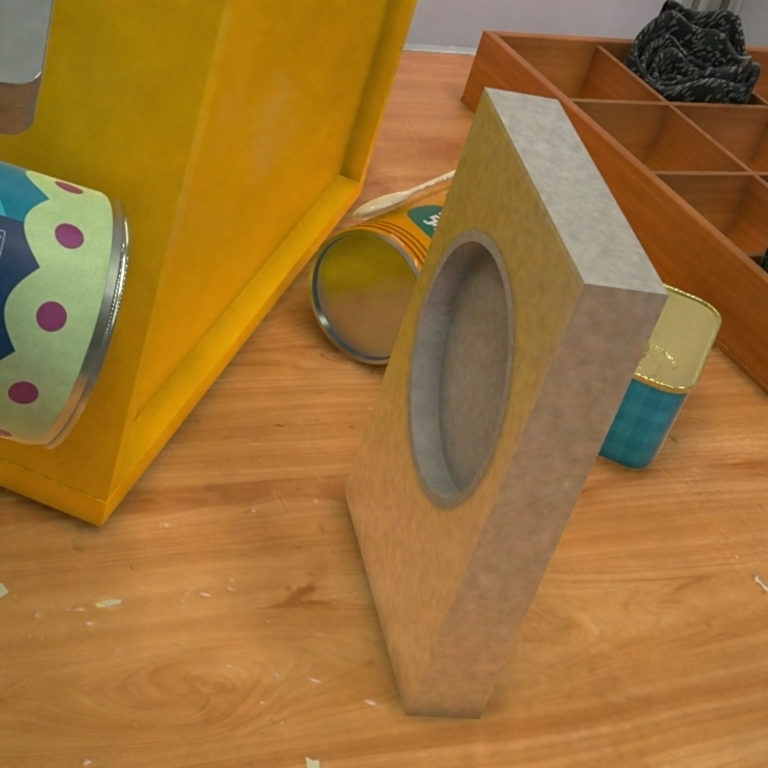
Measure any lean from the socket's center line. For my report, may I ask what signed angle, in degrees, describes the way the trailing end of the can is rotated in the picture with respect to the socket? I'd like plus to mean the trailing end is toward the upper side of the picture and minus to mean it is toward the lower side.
+9°
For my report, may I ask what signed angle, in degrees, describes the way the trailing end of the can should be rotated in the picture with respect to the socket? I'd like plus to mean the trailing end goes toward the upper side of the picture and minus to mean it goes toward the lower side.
-9°
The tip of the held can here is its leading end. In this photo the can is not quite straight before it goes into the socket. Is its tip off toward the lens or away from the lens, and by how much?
Away from the lens, 4°
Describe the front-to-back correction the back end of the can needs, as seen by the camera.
Leaning away from the camera
